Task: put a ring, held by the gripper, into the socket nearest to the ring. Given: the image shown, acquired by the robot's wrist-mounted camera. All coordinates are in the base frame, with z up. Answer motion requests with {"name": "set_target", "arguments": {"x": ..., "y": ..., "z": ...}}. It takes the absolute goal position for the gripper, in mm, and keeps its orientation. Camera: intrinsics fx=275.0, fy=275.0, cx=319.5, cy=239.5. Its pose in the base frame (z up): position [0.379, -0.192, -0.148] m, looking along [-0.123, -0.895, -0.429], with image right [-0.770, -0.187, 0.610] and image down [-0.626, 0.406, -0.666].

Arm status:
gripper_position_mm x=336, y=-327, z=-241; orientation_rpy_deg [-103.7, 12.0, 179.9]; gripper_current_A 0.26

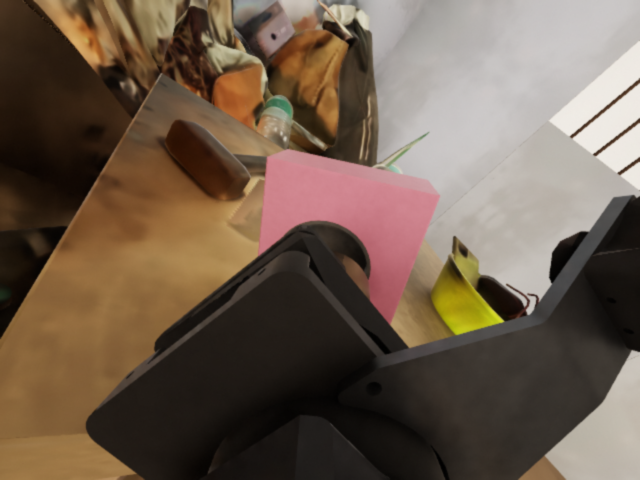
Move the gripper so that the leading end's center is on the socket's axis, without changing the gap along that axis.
{"name": "set_target", "arguments": {"x": 346, "y": -327, "z": -235}}
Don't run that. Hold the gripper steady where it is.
{"name": "set_target", "arguments": {"x": 336, "y": -327, "z": -241}}
